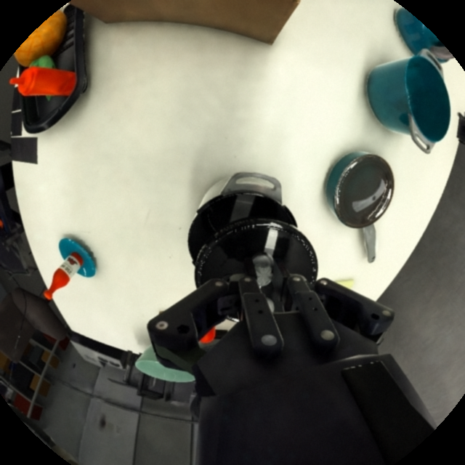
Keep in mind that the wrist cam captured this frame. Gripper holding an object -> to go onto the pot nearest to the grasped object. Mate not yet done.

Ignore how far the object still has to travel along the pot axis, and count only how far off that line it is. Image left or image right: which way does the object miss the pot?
Image right

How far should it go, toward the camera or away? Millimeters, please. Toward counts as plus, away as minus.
+23.8 mm

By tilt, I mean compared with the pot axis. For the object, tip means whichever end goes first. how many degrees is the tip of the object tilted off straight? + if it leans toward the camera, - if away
-10°

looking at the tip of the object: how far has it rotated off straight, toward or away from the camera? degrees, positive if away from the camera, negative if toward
+10°

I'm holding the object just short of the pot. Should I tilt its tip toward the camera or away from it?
Toward the camera.
